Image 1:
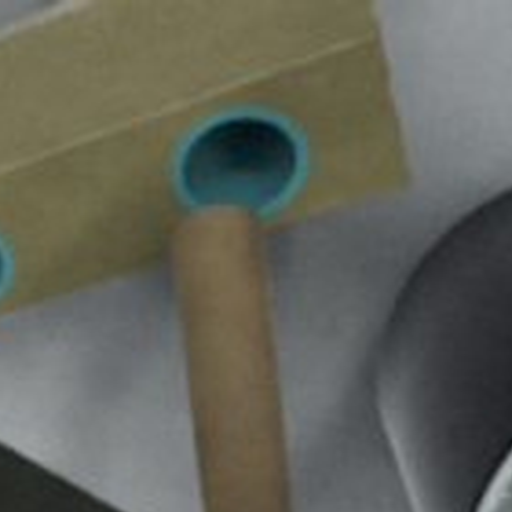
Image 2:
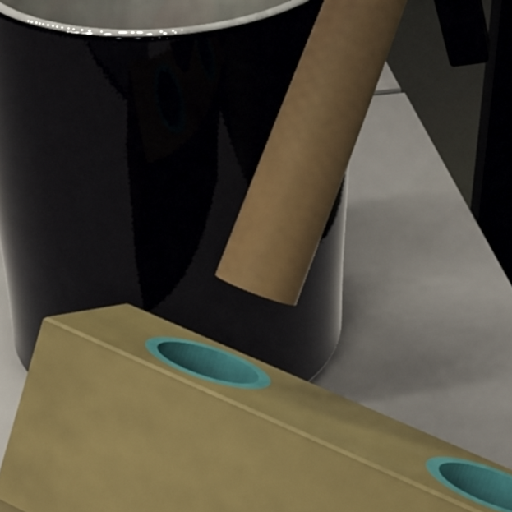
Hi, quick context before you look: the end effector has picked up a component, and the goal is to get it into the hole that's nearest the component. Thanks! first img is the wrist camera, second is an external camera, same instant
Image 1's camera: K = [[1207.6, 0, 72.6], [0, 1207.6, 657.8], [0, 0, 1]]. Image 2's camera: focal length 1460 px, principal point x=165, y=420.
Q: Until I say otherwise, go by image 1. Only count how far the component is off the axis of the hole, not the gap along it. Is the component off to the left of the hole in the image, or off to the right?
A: It's off to the left.
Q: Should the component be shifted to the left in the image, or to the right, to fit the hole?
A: It should be shifted to the right.
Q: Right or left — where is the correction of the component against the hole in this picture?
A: Right
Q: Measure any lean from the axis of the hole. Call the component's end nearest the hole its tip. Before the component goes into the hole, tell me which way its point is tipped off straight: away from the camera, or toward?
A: Toward
